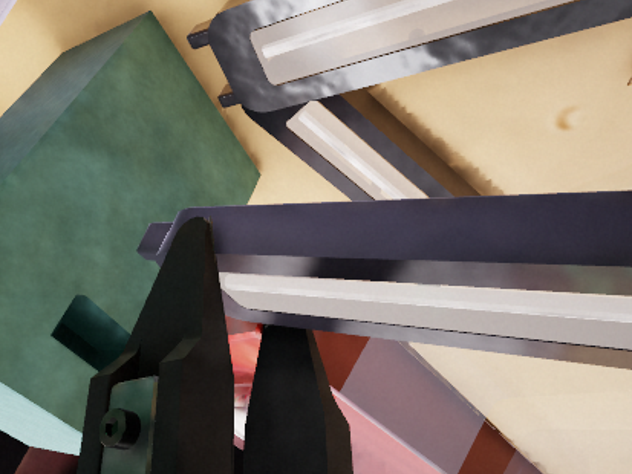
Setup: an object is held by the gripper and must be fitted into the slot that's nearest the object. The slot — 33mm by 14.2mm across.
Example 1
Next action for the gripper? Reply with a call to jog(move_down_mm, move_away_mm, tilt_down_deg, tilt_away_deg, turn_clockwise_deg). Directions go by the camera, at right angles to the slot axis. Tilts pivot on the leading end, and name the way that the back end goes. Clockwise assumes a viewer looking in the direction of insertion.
jog(20.7, 3.1, -6, 2, 7)

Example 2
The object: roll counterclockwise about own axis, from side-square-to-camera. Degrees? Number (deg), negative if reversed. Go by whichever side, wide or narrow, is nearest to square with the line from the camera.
-29.5

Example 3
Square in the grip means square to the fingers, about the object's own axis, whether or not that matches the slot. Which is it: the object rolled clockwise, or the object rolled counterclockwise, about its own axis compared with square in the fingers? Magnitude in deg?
8.2° clockwise
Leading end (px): [174, 263]
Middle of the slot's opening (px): [107, 345]
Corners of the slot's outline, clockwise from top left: [79, 289], [154, 354], [133, 397], [50, 335]
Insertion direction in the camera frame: [-0.83, 0.09, 0.55]
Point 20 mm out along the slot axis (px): [158, 346]
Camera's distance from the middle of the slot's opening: 15.9 cm
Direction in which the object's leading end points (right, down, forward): [-0.81, -0.02, 0.59]

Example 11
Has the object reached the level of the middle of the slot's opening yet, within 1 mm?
No
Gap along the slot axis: 30 mm
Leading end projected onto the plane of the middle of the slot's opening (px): [96, 271]
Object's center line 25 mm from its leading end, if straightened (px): [256, 254]
